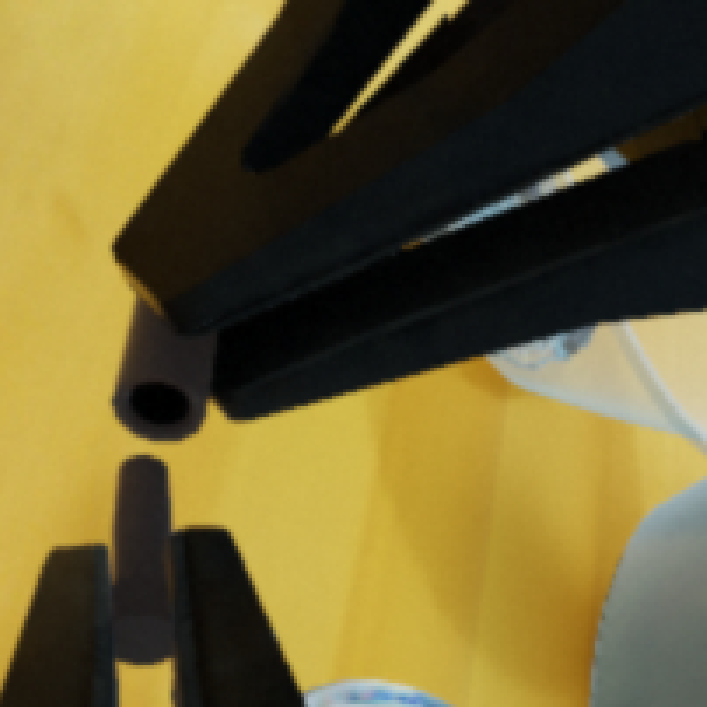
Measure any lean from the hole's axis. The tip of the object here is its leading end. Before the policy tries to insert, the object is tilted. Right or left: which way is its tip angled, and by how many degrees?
Left, 9 degrees

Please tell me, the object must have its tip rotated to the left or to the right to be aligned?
To the right.

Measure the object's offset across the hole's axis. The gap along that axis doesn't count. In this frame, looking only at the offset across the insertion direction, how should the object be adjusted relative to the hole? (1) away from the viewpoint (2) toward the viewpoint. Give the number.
2

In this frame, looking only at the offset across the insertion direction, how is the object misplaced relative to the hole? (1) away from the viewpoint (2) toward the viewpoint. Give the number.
1
